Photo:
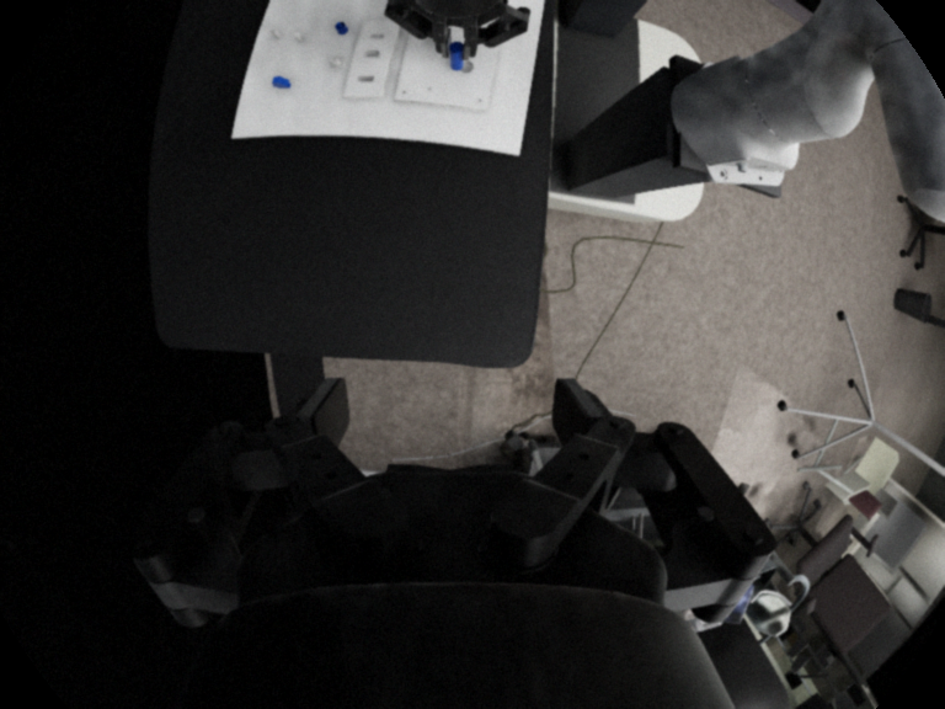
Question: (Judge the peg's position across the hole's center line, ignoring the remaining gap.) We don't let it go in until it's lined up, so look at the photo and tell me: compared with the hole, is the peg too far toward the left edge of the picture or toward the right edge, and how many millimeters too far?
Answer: Toward the left edge, 11.1 mm

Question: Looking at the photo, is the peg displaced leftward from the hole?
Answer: Yes

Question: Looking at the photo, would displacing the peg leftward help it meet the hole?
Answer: No
